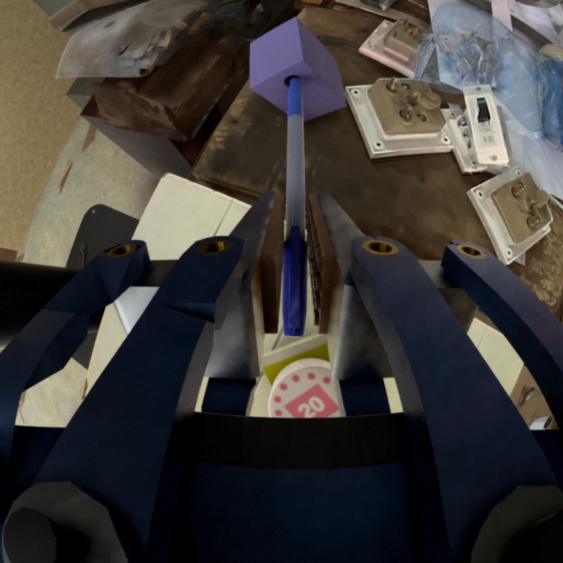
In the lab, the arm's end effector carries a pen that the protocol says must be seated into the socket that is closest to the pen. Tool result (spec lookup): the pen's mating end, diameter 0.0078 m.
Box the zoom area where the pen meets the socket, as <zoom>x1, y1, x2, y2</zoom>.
<zoom>240, 20, 340, 120</zoom>
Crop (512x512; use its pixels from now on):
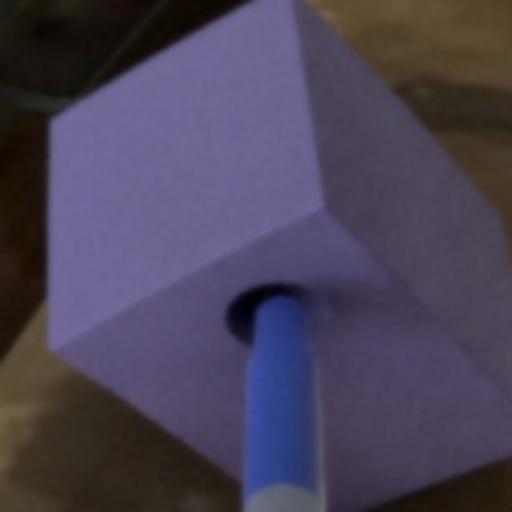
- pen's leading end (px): (282, 311)
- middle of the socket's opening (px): (277, 316)
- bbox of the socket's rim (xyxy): [224, 282, 330, 349]
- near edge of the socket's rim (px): (274, 282)
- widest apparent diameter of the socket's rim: 106 px
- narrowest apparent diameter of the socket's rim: 66 px
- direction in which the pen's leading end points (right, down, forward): [0.02, -0.97, 0.24]
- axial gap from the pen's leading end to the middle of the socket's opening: 3 mm
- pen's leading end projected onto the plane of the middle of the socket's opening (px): (280, 293)
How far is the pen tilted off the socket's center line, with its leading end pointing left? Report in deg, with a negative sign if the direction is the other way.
-2.9
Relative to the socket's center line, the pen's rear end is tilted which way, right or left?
left
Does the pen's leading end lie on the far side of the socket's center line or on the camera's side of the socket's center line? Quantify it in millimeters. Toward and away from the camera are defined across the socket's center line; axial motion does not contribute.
camera's side, 4 mm
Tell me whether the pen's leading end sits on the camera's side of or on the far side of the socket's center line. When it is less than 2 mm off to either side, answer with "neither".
camera's side
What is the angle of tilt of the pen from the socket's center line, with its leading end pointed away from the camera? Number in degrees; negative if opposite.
12.3
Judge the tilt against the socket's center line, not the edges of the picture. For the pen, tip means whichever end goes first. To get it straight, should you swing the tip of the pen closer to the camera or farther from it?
closer
